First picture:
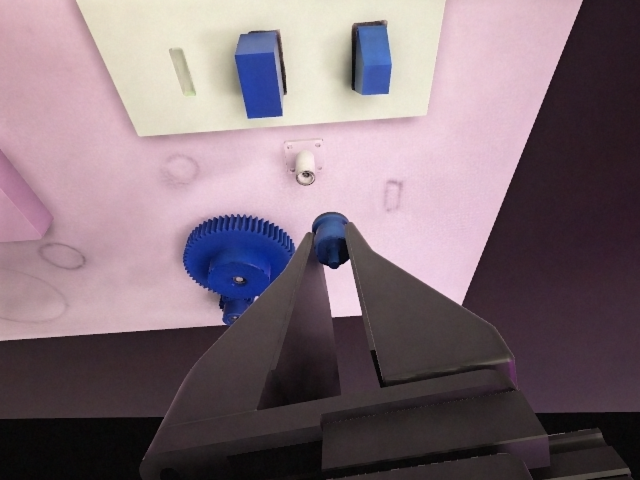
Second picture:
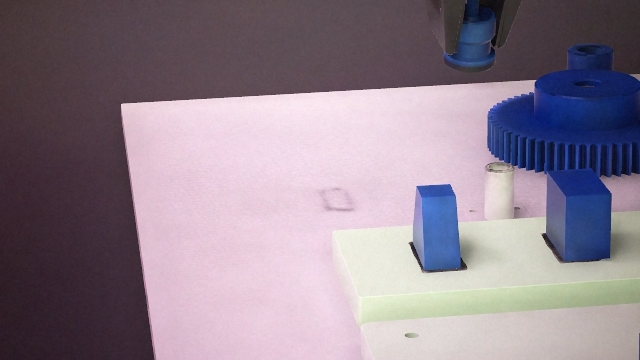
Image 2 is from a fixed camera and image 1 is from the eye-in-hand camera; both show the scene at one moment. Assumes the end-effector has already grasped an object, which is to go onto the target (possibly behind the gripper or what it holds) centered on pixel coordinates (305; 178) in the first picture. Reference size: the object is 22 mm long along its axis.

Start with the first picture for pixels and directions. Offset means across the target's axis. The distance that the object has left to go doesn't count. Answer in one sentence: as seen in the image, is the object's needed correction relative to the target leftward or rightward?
Its needed correction is leftward.
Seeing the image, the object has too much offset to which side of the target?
The right
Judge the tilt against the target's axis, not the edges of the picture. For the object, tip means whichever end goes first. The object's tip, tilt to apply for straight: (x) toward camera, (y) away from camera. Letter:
x
